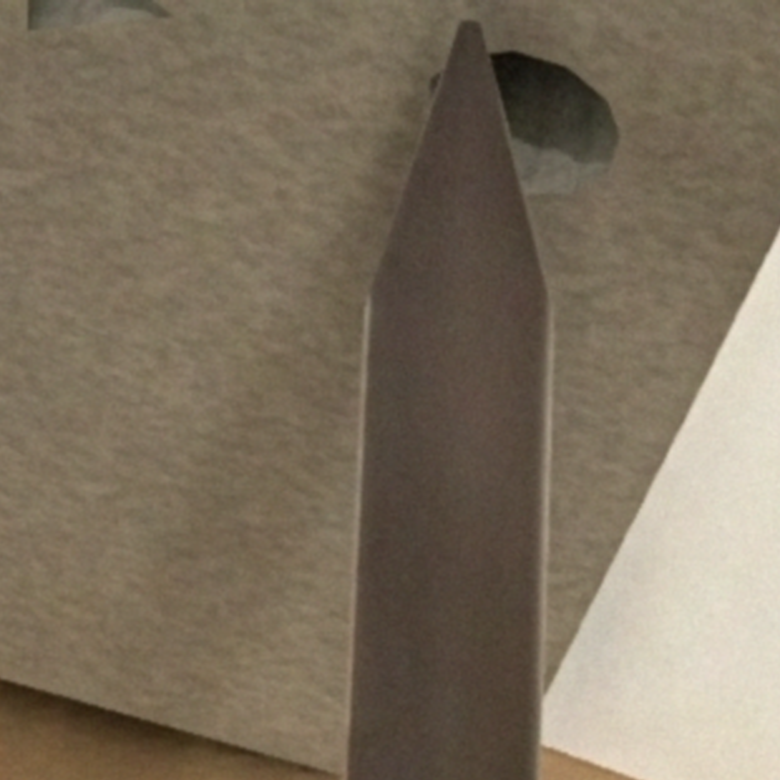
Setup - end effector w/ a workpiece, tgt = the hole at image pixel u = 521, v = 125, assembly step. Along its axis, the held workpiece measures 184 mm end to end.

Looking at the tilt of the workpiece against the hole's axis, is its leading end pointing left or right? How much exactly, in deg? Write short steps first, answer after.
Leading end at (469, 22)
30 mm back along its center line: (447, 624)
If it were straight, that would be at (315, 607)
The difference has a component of 131.9 px right
At about 23.37 px/mm, that's 131.9 / 23.37 = 5.6 mm
Its tail end leans asin(5.6 / 30) = 11° that way, so its leading end points left
Answer: left, 11°
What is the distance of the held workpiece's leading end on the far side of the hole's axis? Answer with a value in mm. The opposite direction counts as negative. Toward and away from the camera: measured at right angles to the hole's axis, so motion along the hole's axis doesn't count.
-7.7
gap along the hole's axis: 1.6 mm
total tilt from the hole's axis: 11°
